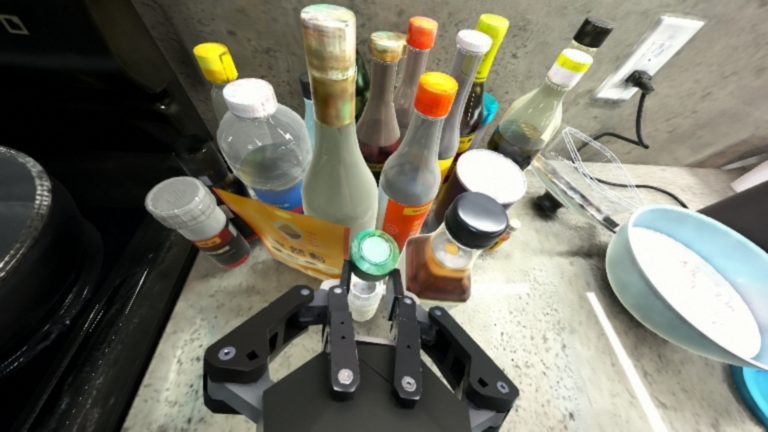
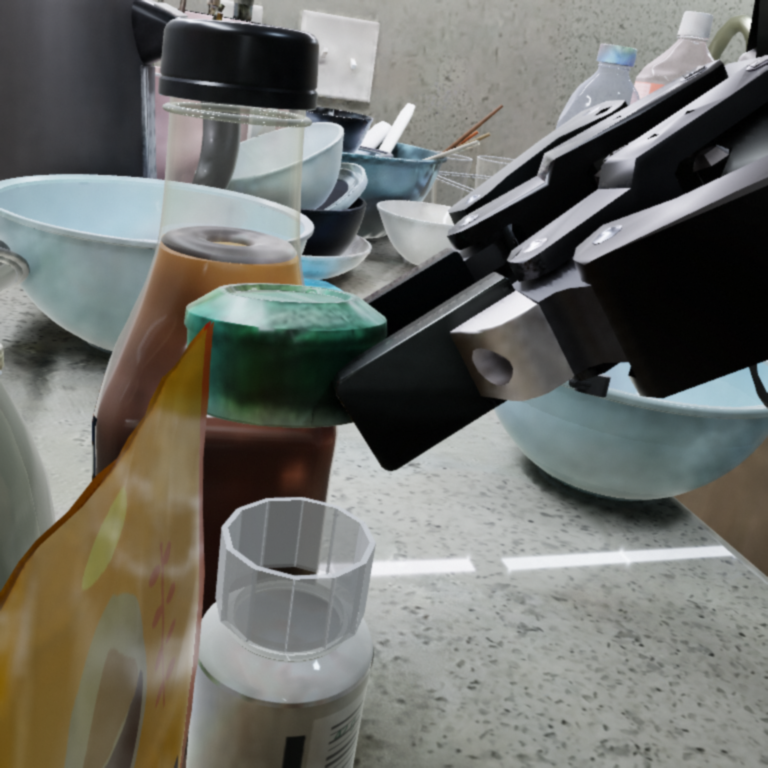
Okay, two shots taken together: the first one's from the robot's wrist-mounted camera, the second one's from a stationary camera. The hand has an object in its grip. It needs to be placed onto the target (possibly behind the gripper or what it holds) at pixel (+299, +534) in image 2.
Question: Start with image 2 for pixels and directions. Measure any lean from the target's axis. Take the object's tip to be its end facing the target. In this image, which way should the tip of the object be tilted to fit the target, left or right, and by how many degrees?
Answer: Left, 4 degrees
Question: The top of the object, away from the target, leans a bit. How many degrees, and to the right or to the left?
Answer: 4° to the left
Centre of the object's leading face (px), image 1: (370, 260)
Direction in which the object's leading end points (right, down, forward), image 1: [-0.25, 0.57, 0.78]
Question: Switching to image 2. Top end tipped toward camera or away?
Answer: away
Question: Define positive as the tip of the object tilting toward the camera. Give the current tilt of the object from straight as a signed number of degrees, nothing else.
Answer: 7
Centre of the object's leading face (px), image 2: (283, 402)
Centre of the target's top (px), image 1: (365, 279)
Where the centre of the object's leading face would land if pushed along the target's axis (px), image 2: (269, 528)
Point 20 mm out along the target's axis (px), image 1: (366, 271)
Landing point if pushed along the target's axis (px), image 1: (368, 272)
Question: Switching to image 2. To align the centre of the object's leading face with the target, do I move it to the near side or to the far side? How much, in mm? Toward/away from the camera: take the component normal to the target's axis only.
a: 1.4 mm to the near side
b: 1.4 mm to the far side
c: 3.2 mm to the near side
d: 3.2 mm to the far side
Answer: a
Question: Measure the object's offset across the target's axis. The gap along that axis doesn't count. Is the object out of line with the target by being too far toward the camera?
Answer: No
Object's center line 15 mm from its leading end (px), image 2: (286, 331)
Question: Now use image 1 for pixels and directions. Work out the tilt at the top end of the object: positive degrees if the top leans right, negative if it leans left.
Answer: +8°
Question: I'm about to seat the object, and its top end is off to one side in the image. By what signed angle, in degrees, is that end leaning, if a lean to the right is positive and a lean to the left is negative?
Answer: 8°
